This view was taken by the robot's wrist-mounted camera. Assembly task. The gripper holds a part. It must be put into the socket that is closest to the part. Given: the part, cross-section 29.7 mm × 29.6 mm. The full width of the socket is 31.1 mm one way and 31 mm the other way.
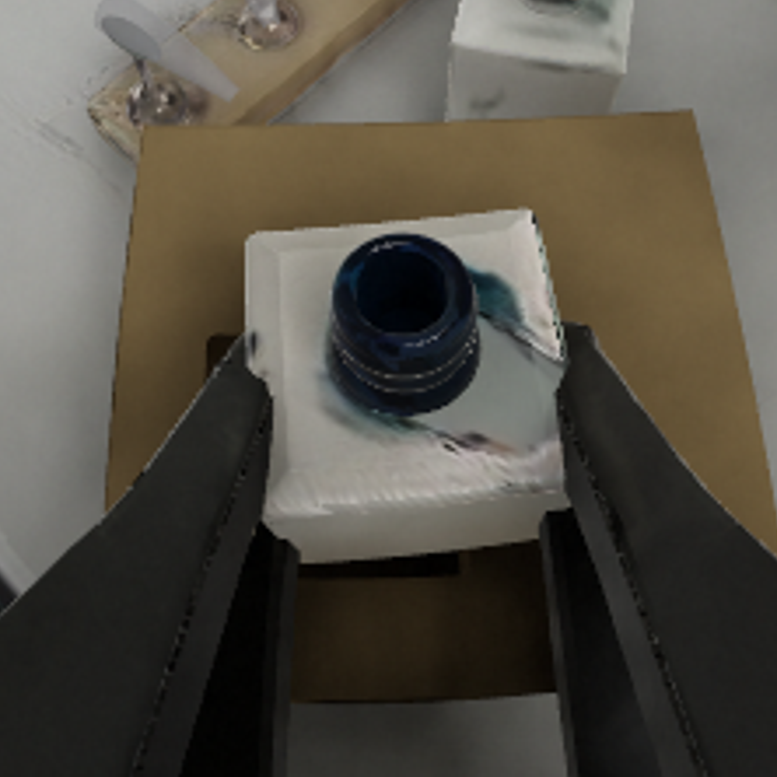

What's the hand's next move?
Swing the part's tail end 5° toward the bottom of the picture, pivoting on its leading end. Turn it 4° clockwise, as seen from its tail end. Move the part 9.5 mm to the left and 2.3 mm toward the bottom of the picture. Then push it straight in.
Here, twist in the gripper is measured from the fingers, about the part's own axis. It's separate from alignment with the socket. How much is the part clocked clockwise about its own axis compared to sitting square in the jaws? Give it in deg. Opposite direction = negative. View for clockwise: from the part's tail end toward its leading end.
-6
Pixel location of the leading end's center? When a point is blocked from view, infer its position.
(411, 436)
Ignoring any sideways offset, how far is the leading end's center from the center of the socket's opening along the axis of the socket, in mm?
Unclear from nearly end-on: about 0 to 7 mm. A look from the side would help.
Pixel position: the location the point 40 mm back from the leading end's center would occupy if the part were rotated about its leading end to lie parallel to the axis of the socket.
(411, 331)
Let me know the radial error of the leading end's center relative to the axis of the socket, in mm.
9.8 mm
